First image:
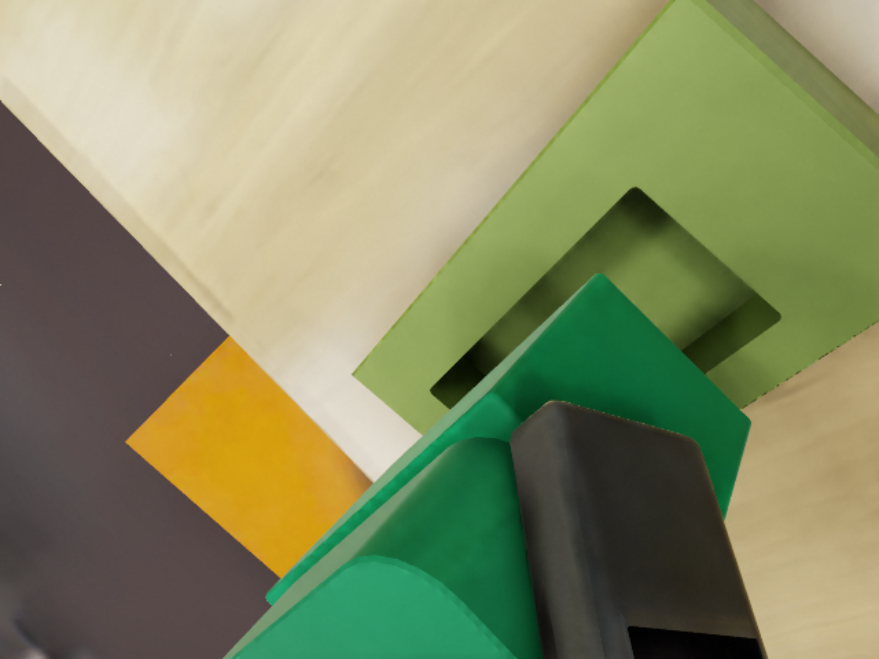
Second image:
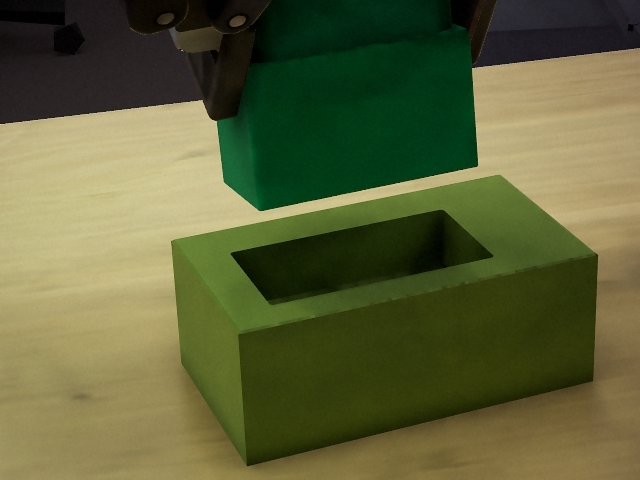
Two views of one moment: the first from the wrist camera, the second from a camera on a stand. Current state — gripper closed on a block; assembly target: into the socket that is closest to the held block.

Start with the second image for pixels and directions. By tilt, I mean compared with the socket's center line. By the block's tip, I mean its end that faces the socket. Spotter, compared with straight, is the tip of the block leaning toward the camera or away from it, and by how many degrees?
Toward the camera, 7°
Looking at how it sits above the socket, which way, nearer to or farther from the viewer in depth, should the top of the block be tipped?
Toward the viewer
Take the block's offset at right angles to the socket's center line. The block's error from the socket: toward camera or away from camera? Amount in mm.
Toward camera, 1.8 mm.
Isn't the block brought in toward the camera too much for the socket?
Yes
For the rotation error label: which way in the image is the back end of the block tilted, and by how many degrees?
Left, 3°
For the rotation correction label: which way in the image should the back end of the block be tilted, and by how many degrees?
Right, 3°
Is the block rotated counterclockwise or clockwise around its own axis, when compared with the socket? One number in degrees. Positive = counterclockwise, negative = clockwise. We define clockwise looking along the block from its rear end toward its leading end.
0
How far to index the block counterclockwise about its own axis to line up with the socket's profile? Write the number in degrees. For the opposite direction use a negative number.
0
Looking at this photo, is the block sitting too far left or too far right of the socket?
It's sitting too far left.
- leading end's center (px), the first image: (541, 448)
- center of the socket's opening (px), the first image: (581, 359)
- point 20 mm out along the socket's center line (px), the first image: (556, 418)
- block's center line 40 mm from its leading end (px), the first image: (426, 614)
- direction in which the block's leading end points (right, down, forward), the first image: [0.48, -0.40, 0.78]
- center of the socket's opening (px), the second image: (361, 254)
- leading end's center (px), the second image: (350, 174)
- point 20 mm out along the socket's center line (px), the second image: (359, 189)
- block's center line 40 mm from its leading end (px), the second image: (336, 29)
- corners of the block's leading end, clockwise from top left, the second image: (222, 182), (432, 140), (479, 166), (259, 212)
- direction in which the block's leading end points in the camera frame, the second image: [0.09, 0.94, 0.33]
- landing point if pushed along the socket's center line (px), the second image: (352, 258)
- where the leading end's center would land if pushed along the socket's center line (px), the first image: (575, 369)
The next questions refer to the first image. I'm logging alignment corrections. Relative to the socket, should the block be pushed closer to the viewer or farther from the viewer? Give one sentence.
It should be pushed closer to the viewer.
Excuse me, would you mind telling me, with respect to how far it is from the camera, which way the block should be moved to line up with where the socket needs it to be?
Nearer the camera
